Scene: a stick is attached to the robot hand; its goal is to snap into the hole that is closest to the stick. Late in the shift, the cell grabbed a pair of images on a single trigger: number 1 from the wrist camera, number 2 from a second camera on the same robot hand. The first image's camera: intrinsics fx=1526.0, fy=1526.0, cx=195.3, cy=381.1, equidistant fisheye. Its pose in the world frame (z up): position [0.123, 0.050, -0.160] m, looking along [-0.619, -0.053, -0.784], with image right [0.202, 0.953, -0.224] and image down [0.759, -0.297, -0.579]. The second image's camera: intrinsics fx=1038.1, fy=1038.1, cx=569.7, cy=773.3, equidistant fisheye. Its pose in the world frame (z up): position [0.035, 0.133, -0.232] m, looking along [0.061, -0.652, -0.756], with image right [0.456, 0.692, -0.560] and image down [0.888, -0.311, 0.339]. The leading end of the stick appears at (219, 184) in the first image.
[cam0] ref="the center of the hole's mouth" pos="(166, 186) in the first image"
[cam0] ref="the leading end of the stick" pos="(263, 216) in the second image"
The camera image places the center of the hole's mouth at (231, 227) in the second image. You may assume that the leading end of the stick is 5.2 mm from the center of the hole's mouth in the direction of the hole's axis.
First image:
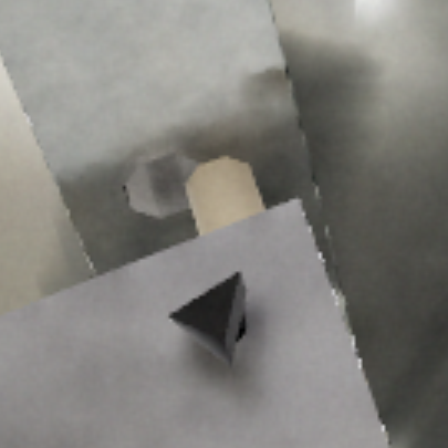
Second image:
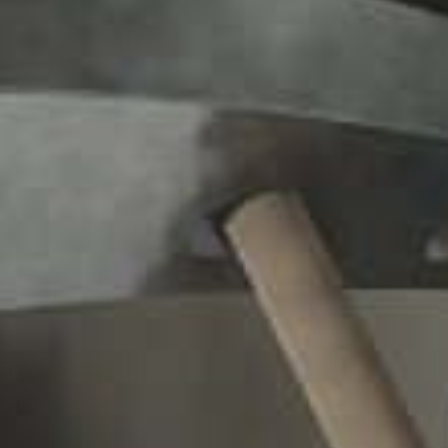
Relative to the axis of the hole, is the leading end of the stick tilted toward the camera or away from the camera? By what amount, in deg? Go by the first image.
0°
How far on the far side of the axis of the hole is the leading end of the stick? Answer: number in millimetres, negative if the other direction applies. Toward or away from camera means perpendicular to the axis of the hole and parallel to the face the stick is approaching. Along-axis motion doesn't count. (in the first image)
-2
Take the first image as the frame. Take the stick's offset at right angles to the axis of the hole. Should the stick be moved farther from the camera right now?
Yes
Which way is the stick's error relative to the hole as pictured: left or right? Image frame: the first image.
Right
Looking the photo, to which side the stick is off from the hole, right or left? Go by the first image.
Right
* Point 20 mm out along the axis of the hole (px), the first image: (192, 278)
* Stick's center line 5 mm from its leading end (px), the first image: (227, 206)
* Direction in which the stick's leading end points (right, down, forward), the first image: [-0.20, -0.75, 0.63]
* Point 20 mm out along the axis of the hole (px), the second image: (285, 337)
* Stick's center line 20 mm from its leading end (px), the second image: (321, 333)
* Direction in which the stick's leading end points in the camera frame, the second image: [-0.45, -0.89, -0.05]
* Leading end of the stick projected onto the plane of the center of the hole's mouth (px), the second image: (249, 189)
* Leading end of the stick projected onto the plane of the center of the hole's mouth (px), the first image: (212, 161)
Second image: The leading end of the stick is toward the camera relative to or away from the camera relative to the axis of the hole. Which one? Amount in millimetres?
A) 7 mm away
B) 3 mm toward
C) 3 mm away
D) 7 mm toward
D
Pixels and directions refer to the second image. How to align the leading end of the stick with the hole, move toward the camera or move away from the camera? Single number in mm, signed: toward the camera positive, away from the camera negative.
-7
